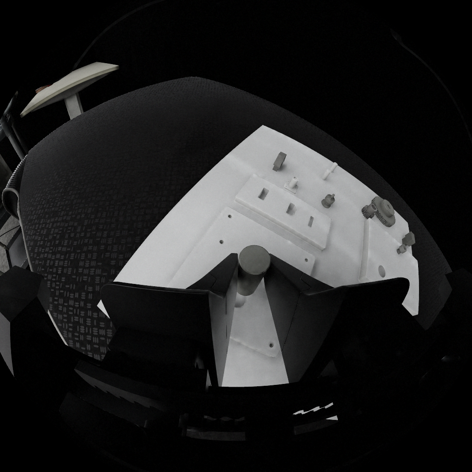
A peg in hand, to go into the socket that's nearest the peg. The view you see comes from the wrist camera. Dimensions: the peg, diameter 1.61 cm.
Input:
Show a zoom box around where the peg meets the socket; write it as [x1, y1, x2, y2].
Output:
[200, 240, 300, 340]
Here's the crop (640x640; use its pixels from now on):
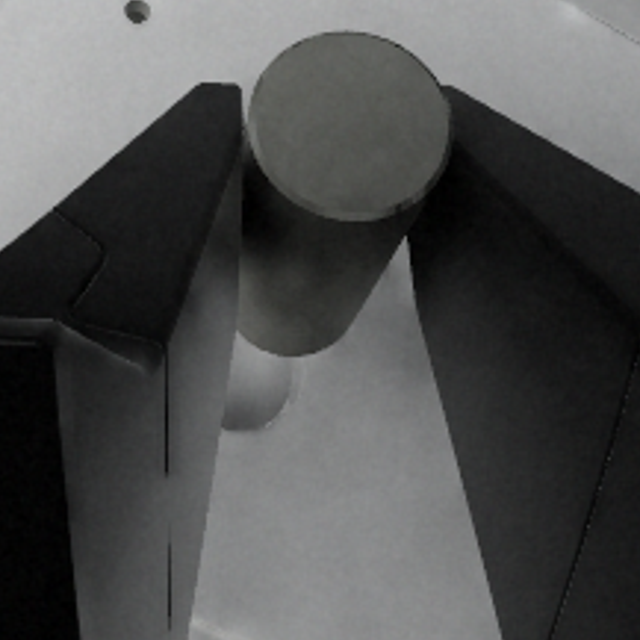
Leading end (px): (291, 290)
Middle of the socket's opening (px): (239, 367)
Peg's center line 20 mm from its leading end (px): (310, 238)
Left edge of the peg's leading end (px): (221, 290)
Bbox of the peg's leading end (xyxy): [221, 225, 359, 357]
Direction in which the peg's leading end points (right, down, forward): [-0.05, 0.51, 0.86]

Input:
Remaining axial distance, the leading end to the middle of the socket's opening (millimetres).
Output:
Hard to tell when looking along the axis: about 15 to 31 mm. A look from the side would settle it.
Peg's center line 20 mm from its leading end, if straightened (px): (336, 248)

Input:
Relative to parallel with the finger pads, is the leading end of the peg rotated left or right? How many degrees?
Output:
2° left

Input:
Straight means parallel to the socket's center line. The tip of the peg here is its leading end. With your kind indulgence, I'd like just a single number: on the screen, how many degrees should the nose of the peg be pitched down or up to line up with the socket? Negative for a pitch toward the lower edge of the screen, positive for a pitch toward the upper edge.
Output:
+3°

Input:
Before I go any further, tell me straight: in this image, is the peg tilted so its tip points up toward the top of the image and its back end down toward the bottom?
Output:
No

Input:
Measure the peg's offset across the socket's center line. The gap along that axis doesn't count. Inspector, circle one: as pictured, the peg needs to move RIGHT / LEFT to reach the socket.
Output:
Left

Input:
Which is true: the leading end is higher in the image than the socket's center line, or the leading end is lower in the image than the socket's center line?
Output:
Higher

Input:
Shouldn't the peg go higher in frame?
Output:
No

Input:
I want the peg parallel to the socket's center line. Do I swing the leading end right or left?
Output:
Left

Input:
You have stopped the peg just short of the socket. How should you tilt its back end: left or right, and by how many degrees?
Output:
Right, 7°
